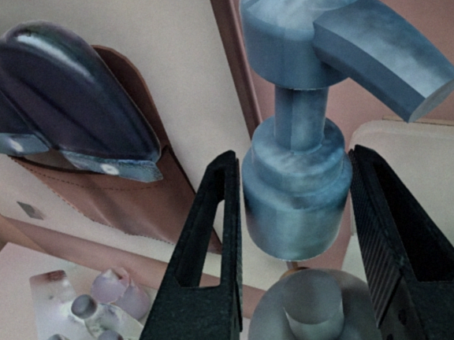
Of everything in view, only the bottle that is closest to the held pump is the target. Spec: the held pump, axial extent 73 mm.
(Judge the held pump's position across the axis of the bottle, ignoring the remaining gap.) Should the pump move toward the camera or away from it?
toward
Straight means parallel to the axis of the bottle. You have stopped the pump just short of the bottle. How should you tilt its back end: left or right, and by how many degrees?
Left, 10°
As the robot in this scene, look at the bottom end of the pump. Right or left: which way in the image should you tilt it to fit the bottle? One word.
right
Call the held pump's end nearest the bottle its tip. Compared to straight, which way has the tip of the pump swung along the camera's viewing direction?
Away from the camera
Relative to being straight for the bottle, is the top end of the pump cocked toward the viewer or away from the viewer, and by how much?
Toward the viewer, 2°
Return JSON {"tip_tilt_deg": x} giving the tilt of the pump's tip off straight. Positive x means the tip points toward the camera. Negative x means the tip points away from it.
{"tip_tilt_deg": -2}
